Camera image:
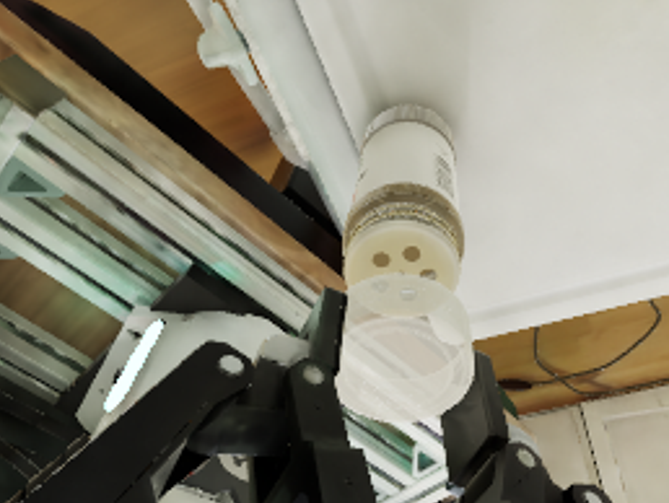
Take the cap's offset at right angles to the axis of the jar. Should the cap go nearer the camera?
Yes

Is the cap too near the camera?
No
